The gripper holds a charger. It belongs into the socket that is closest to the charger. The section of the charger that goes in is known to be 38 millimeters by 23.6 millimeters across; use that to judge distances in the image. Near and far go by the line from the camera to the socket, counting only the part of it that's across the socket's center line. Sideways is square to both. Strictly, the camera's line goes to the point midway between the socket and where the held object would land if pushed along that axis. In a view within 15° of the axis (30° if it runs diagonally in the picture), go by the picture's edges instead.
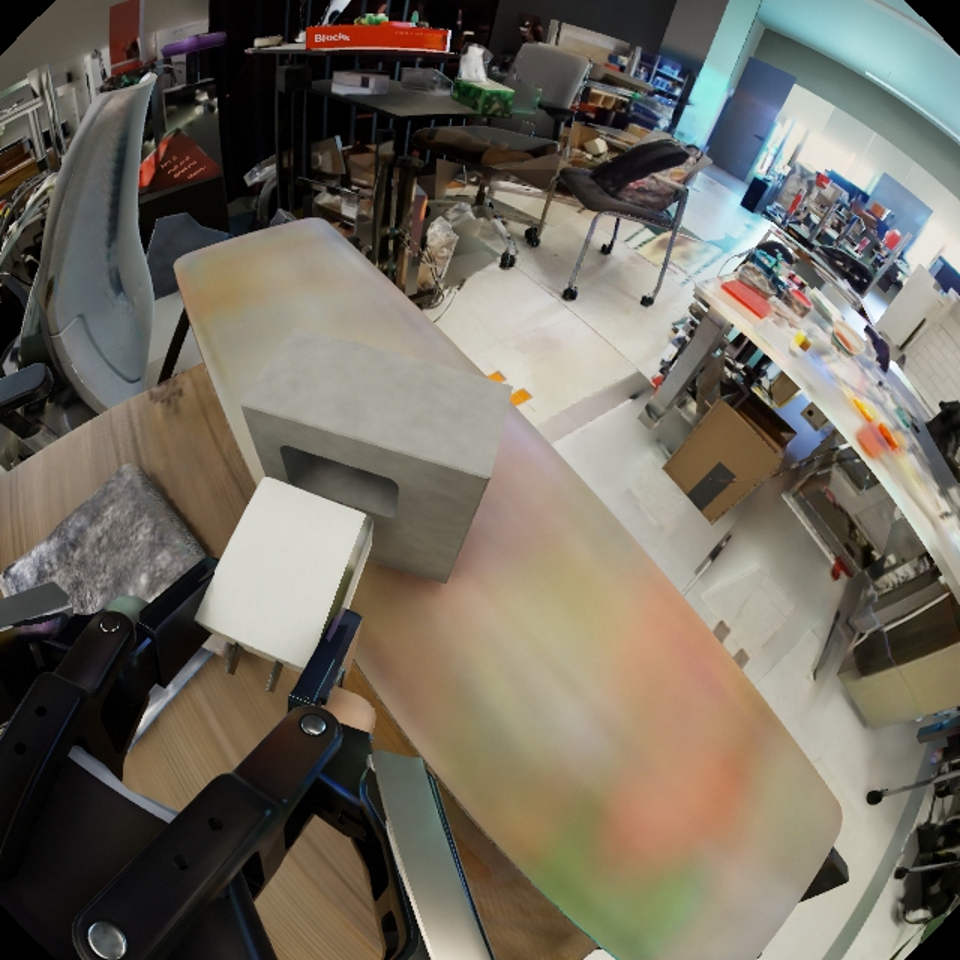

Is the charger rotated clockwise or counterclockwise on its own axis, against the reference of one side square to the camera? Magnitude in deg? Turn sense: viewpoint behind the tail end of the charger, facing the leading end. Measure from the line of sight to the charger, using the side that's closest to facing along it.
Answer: counterclockwise, 16 deg
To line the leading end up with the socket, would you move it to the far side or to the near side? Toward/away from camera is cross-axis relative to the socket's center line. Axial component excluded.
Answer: near side
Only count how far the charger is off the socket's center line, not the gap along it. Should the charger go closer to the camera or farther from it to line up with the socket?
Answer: Closer
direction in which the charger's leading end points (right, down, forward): [0.22, -0.79, 0.57]
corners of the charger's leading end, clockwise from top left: [260, 472], [374, 513], [372, 545], [272, 509]
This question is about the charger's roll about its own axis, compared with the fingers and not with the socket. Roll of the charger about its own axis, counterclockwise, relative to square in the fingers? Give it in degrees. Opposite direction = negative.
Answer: -1
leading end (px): [318, 511]
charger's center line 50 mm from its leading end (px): [255, 659]
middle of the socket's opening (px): [338, 483]
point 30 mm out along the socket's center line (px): [302, 567]
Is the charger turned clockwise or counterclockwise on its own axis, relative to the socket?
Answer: clockwise
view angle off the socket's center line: 63 deg
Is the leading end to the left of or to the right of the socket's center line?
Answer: left
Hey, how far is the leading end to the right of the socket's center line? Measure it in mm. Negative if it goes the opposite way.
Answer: -2.3
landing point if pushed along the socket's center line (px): [329, 486]
